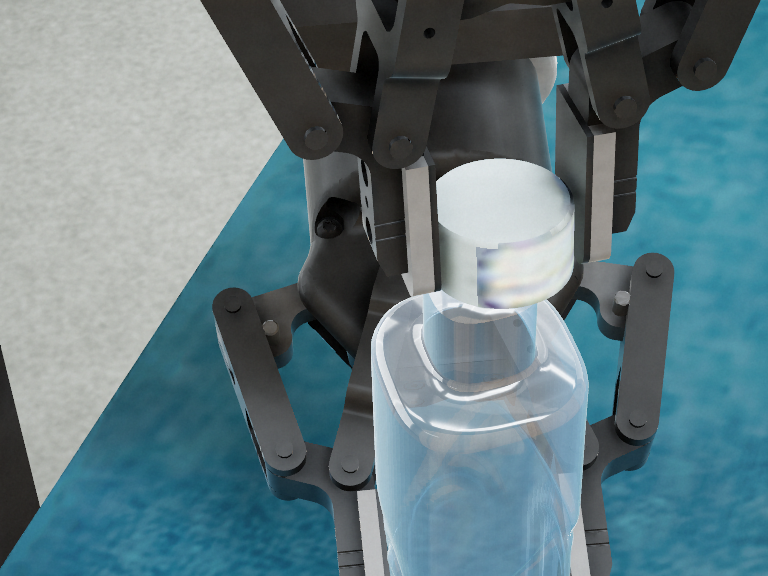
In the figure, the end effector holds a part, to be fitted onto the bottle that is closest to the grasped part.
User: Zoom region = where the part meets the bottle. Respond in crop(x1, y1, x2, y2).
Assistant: crop(410, 130, 700, 420)
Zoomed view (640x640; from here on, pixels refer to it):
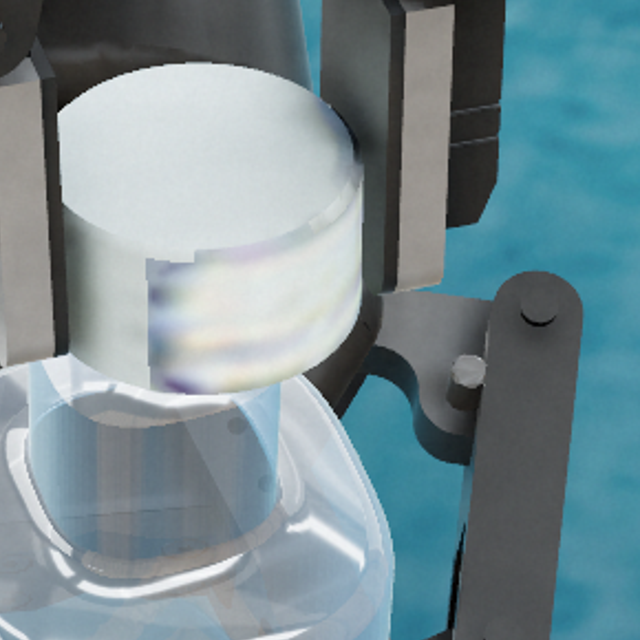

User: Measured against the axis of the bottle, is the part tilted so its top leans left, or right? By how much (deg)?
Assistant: left, 2°

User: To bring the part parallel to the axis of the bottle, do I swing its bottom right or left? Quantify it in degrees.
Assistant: left, 2°
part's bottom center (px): [200, 292]

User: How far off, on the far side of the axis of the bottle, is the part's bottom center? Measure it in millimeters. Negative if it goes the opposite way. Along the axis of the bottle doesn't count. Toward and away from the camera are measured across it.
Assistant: +3.4

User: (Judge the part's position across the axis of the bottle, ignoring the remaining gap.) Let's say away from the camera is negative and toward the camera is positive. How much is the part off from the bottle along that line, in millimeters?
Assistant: -3.4 mm
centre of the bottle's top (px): [154, 330]

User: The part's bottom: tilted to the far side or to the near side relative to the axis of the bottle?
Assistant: near side

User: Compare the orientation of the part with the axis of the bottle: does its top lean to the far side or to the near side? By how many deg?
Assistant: far side, 7°
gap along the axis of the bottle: 2.3 mm
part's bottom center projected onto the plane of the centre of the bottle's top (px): [199, 308]
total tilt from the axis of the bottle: 8°
